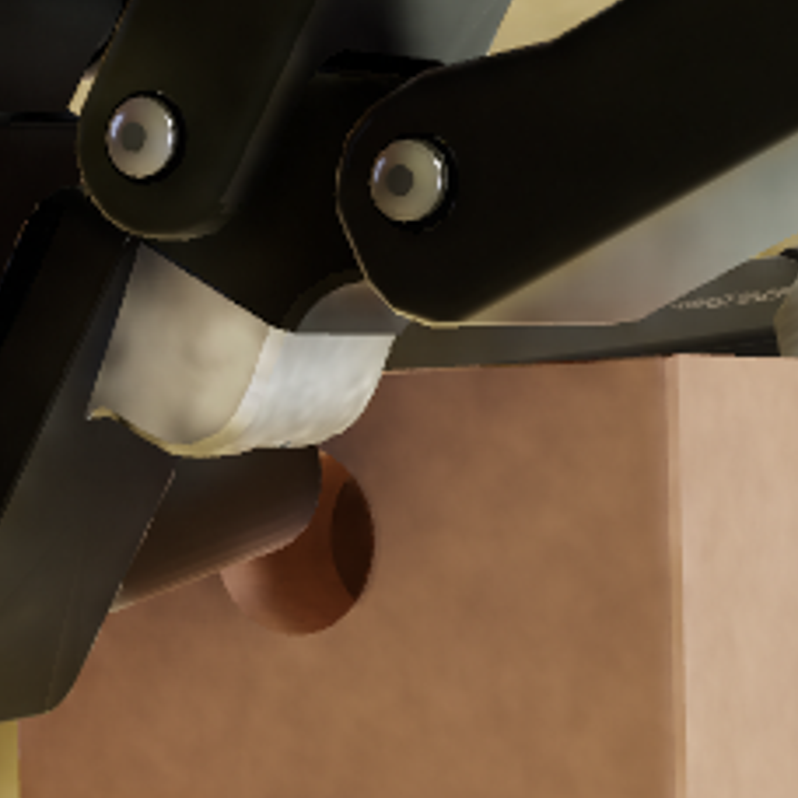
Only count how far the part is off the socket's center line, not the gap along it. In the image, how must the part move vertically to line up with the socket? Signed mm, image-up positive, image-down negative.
-6.4 mm

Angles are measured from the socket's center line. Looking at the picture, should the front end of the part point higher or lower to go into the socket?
lower

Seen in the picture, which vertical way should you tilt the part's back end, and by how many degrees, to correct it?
Up, 10°

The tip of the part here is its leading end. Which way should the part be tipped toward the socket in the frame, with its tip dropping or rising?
dropping

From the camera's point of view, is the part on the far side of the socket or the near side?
The far side
